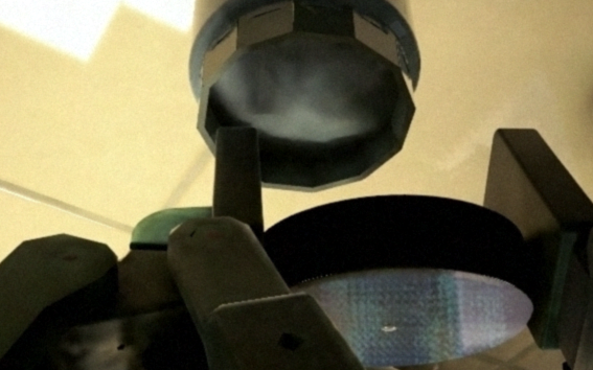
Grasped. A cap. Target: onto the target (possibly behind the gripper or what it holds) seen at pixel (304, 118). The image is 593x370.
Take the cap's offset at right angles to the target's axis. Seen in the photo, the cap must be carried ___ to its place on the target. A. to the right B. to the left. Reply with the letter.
B
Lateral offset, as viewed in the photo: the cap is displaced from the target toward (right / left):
Right
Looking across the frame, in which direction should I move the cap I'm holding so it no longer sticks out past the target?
To the left.
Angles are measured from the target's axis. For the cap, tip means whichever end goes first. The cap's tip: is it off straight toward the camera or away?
Toward, by 15°.
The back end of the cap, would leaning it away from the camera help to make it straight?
No
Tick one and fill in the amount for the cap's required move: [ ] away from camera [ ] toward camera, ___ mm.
Toward camera, 10.0 mm
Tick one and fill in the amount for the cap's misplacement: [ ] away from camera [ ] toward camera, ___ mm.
Away from camera, 10.0 mm
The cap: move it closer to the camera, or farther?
Closer
